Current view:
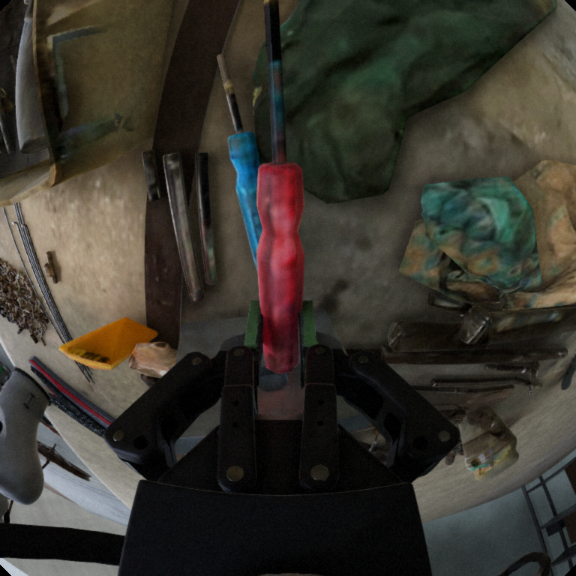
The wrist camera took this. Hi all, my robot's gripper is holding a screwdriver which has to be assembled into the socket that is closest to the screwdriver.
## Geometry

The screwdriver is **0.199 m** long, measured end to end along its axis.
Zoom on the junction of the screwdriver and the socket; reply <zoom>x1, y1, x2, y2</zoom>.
<zoom>210, 250, 410, 450</zoom>
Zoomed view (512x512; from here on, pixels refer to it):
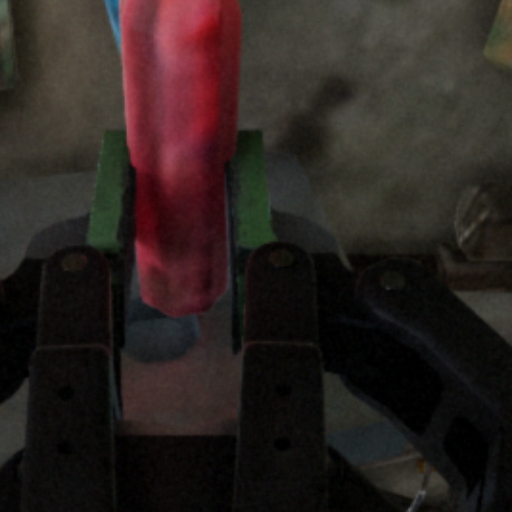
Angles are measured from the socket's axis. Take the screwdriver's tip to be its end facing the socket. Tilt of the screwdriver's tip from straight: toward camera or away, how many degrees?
Away, 3°
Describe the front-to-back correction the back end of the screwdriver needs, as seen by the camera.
Leaning away from the camera
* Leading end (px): [183, 286]
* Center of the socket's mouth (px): [155, 327]
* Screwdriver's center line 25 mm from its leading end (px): [181, 219]
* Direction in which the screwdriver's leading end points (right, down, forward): [0.00, 0.82, 0.57]
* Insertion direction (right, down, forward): [-0.01, 0.85, 0.53]
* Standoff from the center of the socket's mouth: 15.5 mm
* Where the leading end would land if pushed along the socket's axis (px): [183, 324]
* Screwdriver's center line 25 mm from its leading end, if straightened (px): [182, 215]
